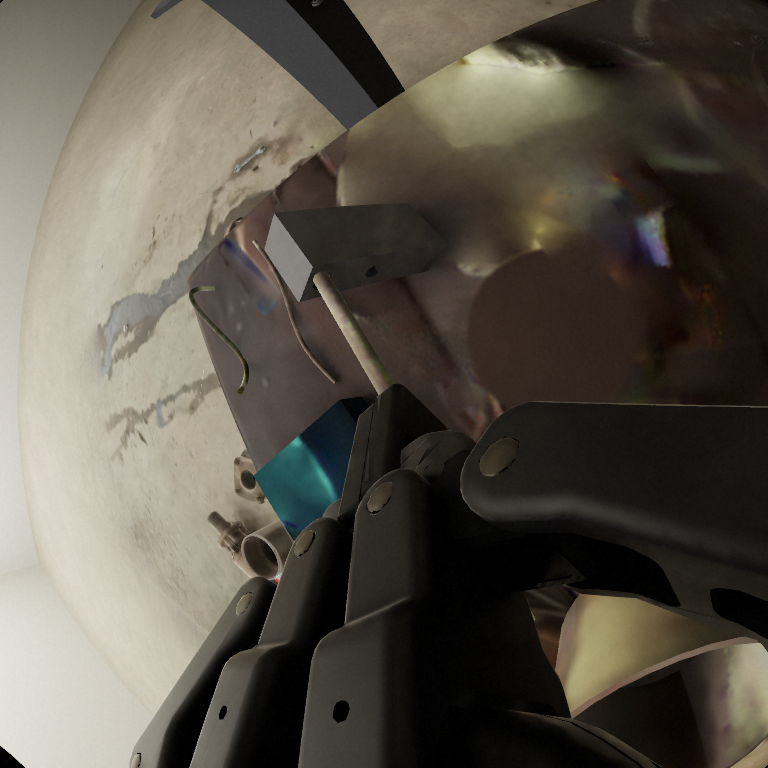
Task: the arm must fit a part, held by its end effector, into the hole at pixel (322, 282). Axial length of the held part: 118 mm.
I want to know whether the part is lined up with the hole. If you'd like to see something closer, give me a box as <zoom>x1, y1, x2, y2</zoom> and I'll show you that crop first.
<zoom>250, 240, 380, 370</zoom>
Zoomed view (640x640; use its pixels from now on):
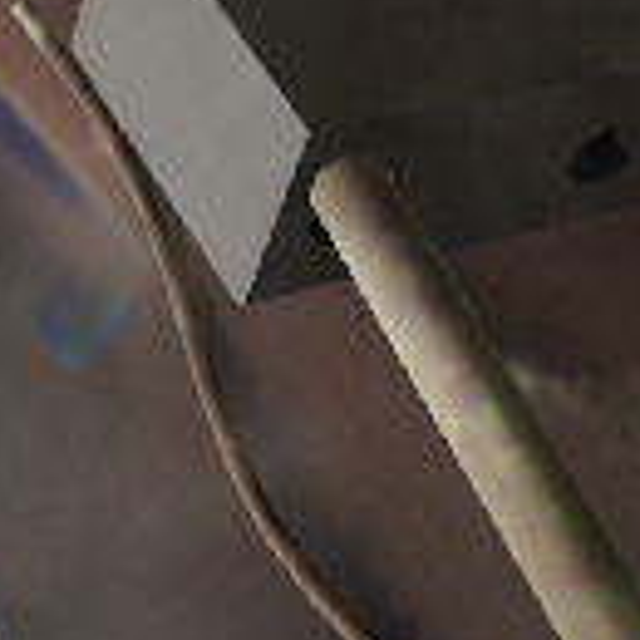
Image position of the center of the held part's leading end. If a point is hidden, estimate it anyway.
[347, 183]
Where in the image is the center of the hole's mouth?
[355, 209]
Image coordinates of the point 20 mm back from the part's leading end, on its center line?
[472, 394]
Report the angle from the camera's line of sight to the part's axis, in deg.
49
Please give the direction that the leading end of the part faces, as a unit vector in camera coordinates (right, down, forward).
[-0.47, -0.80, 0.38]
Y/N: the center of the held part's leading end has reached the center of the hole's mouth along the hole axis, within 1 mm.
no
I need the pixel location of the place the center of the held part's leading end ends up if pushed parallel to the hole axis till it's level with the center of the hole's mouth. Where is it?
[324, 151]
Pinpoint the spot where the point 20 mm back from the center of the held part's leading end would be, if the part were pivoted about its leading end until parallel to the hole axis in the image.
[505, 405]
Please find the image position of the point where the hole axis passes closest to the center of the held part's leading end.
[377, 240]
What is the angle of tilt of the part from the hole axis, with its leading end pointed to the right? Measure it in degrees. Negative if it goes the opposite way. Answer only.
4
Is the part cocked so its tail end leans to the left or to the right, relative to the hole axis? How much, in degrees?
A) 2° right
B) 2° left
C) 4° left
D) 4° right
C
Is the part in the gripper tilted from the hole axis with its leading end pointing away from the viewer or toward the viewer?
away
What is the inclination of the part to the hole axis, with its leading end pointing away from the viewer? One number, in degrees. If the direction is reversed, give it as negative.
10
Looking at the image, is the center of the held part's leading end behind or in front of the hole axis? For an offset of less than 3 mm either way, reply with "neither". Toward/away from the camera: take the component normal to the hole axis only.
in front
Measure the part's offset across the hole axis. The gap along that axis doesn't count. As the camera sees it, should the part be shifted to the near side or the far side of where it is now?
the far side
